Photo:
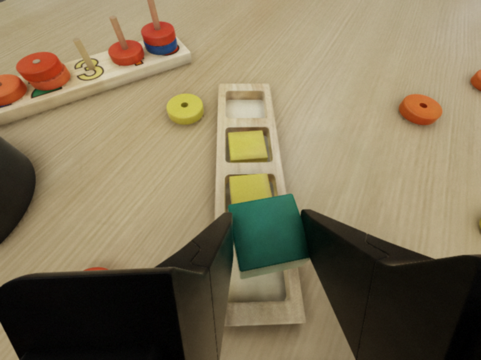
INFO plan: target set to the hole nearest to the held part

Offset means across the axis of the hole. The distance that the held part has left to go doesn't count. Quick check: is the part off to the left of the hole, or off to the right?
It's off to the right.
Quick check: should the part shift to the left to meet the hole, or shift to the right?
It should shift to the left.
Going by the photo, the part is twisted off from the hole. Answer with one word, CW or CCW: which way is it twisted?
CCW
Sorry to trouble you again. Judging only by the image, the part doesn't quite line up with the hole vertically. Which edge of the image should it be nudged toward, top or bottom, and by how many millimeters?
Bottom, 8.2 mm
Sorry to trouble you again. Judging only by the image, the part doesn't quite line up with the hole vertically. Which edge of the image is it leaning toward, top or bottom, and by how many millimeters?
Top, 8.2 mm
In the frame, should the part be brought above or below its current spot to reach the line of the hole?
Below
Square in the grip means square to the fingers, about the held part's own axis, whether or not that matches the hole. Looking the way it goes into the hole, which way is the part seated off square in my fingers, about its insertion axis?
Counterclockwise
